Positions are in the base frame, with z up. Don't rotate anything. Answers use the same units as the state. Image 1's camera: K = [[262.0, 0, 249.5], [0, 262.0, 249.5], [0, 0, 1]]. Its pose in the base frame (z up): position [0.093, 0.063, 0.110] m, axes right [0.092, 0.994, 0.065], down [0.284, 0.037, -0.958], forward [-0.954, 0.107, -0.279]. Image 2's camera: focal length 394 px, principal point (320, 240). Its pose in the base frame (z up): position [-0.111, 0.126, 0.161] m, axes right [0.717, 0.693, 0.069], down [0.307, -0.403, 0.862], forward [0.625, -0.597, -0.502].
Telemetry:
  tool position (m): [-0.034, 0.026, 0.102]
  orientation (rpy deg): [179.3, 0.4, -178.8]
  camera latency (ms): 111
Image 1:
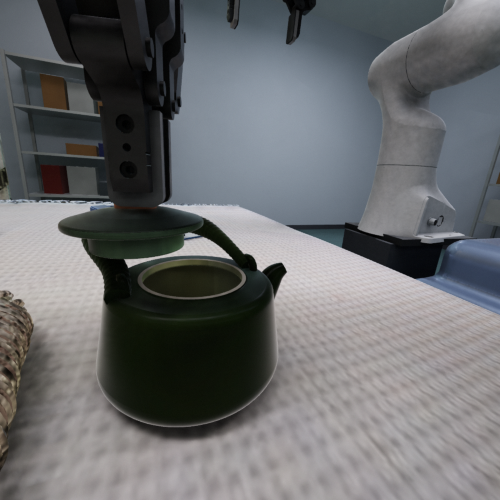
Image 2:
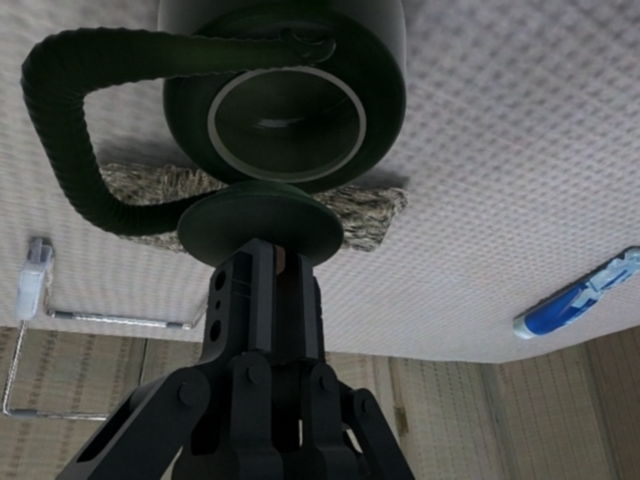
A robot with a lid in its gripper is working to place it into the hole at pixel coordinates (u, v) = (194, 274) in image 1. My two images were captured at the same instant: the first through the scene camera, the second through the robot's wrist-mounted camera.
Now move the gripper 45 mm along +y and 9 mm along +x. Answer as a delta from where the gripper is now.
[0.009, 0.045, 0.000]
